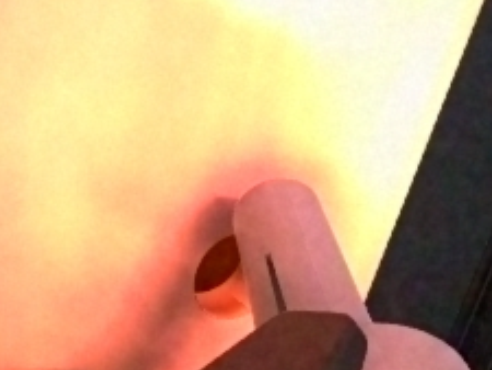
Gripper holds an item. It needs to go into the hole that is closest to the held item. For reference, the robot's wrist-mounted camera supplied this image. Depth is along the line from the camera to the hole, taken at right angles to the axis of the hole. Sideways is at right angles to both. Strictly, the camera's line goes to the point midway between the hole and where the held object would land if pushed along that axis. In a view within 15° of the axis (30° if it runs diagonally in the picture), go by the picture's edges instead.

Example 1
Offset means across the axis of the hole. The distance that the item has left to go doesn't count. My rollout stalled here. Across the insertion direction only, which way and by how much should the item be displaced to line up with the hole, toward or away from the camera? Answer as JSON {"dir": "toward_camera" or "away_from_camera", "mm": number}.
{"dir": "away_from_camera", "mm": 9.1}
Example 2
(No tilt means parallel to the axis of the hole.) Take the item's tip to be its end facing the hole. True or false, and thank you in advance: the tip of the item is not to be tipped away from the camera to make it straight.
True
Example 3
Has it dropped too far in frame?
No
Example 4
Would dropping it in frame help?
Yes
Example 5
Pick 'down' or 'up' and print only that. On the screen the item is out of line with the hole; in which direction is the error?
up
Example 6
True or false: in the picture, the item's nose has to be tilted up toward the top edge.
False
